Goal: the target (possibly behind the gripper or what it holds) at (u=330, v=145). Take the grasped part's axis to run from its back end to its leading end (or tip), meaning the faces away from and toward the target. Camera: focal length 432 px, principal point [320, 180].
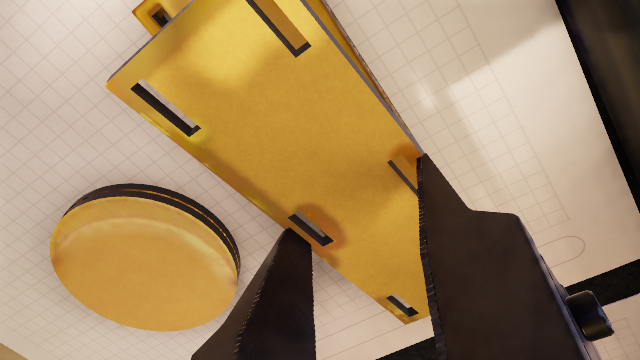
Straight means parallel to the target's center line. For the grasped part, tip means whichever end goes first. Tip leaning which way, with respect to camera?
Toward the camera.
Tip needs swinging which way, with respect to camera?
Away from the camera.
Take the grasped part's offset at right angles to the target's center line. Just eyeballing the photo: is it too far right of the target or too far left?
It's too far right.
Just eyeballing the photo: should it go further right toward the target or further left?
It should go further left.
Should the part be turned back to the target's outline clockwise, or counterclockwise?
clockwise
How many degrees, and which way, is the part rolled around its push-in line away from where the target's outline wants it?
3° counterclockwise.
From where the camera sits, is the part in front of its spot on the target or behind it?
behind
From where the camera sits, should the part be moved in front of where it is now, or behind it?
in front
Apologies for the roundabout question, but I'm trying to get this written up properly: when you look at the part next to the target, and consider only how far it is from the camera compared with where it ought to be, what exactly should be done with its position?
Move it closer to the camera
